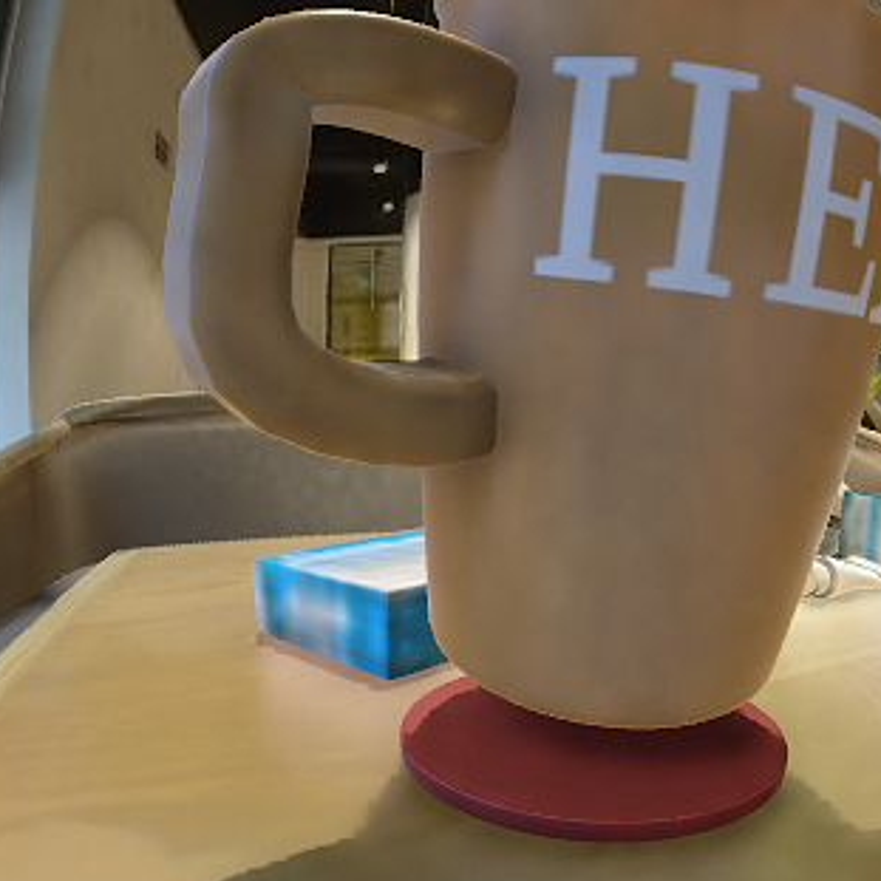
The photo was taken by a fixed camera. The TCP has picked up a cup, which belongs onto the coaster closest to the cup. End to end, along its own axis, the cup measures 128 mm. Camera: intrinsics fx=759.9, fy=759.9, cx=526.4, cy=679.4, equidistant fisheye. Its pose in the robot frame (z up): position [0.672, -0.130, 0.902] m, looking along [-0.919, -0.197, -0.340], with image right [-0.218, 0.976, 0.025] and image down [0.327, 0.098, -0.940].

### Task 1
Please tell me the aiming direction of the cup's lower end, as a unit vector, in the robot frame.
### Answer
[-0.18, -0.11, -0.98]
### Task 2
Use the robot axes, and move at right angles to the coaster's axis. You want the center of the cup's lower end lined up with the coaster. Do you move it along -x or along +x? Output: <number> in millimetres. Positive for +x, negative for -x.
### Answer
1.7
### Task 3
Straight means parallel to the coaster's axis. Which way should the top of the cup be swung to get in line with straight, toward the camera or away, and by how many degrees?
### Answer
Away from the camera, 11°
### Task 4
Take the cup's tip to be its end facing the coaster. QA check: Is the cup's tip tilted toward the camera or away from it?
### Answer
The tip is tilted 11° away from the camera.
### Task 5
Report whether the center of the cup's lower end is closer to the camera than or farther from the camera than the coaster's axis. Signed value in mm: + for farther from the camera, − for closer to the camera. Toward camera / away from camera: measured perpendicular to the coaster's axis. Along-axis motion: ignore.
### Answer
1.6
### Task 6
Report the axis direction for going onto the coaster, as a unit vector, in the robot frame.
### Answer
[0.00, 0.00, -1.00]
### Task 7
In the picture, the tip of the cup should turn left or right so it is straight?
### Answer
right
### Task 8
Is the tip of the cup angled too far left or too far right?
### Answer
Too far left
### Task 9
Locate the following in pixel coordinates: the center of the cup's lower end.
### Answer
x=602, y=633
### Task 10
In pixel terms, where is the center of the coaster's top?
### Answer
x=595, y=721
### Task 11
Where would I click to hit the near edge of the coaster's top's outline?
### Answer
x=588, y=820
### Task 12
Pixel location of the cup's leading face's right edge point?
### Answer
x=765, y=657
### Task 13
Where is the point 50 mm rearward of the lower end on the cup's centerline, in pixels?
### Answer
x=636, y=409
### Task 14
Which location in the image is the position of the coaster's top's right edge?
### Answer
x=786, y=732
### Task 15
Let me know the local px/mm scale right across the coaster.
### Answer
4.4
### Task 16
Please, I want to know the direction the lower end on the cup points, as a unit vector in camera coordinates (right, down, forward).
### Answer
[-0.09, 0.85, 0.52]
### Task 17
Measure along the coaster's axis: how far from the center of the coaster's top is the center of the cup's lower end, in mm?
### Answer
20.2 mm
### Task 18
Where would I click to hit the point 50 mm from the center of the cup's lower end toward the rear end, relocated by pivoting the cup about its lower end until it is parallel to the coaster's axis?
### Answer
x=613, y=403
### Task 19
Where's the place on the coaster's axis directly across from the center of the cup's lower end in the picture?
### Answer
x=600, y=635
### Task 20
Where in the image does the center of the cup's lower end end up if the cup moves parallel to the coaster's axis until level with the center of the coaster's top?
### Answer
x=596, y=719
